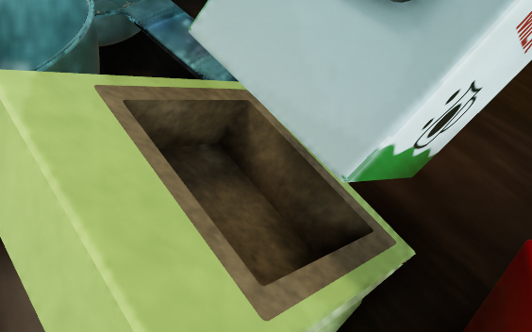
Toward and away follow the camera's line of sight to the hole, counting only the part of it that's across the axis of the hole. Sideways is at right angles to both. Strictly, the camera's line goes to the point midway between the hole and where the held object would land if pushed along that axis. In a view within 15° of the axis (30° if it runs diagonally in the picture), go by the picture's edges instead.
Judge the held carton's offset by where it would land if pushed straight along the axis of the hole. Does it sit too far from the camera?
Yes.
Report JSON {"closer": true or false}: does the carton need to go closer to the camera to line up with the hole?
{"closer": true}
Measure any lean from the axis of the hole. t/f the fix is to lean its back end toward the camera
true
